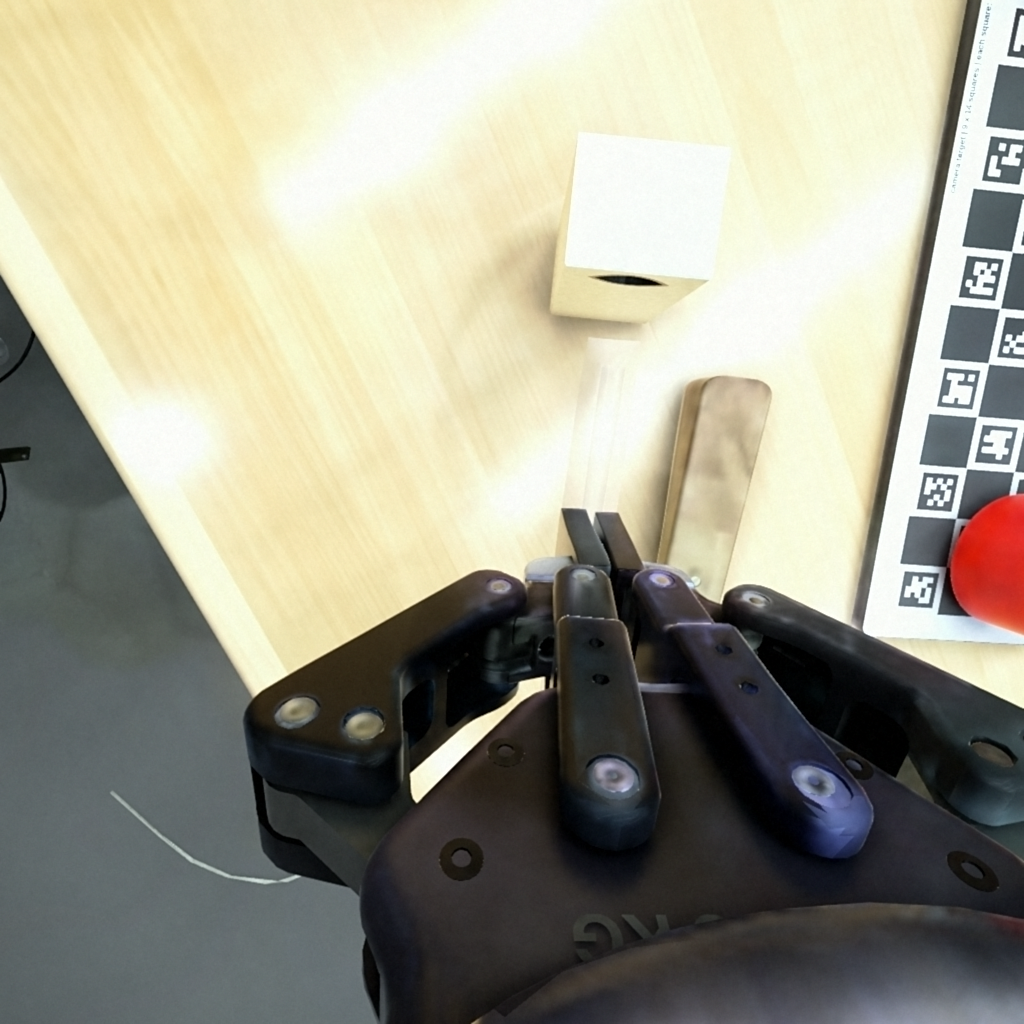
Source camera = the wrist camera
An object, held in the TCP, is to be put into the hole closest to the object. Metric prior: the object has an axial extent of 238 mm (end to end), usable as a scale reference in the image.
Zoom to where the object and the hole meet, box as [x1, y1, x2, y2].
[410, 160, 820, 570]
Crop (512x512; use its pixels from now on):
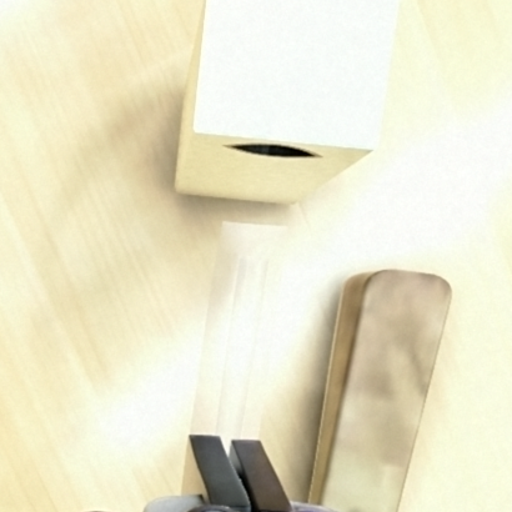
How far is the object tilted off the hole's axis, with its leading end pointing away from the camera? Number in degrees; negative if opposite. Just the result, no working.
-14
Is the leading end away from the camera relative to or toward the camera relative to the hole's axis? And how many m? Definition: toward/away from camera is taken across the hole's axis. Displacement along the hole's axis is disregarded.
0.0055 m toward
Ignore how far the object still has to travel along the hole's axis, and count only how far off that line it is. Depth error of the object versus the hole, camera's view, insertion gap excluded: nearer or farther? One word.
nearer
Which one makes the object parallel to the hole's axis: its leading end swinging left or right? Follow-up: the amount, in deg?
1° left
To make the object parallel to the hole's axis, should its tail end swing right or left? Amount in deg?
1° right
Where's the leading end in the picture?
(255, 223)
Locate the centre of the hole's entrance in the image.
(273, 150)
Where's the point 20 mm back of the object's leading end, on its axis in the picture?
(241, 318)
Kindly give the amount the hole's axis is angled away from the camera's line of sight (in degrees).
78
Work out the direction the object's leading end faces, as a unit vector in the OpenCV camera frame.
[0.08, -0.91, -0.41]
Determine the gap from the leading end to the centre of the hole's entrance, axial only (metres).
0.0155
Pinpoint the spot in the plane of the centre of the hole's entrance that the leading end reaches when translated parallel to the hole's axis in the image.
(264, 143)
